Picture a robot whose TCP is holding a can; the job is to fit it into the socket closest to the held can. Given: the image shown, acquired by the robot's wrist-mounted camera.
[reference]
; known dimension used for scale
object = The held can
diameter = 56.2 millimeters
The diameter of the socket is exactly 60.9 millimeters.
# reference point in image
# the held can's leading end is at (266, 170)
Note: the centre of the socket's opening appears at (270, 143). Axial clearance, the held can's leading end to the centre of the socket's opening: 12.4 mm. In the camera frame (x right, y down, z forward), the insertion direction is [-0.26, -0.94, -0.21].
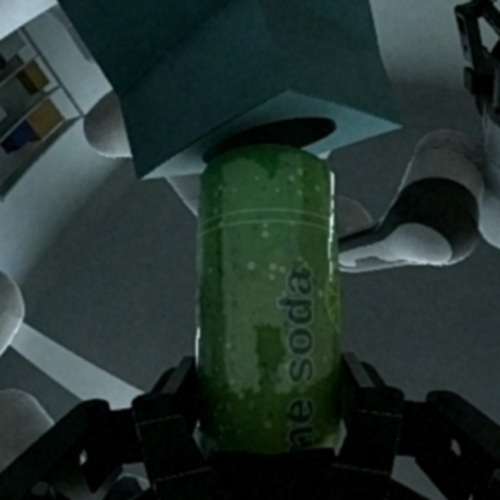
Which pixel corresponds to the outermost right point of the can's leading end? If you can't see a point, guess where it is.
(325, 167)

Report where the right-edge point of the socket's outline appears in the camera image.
(337, 127)

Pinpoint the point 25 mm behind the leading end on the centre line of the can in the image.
(267, 225)

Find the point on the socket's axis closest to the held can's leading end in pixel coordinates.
(277, 169)

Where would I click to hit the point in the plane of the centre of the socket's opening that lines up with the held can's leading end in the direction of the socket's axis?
(259, 143)

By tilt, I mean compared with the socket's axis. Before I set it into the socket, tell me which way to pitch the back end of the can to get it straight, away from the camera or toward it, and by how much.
Away from the camera by 17°

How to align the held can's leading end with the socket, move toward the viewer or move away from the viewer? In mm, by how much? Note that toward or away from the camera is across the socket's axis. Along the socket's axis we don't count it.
Unclear from this view: probably between 4.0 mm toward and 9.0 mm away. A closer look or another angle would help.

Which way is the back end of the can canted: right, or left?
It's canted left.

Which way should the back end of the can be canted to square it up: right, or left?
It should be canted right.

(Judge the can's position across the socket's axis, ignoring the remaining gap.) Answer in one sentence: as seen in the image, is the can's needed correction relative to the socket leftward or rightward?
Its needed correction is rightward.

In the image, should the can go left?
No

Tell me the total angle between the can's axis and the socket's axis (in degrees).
21
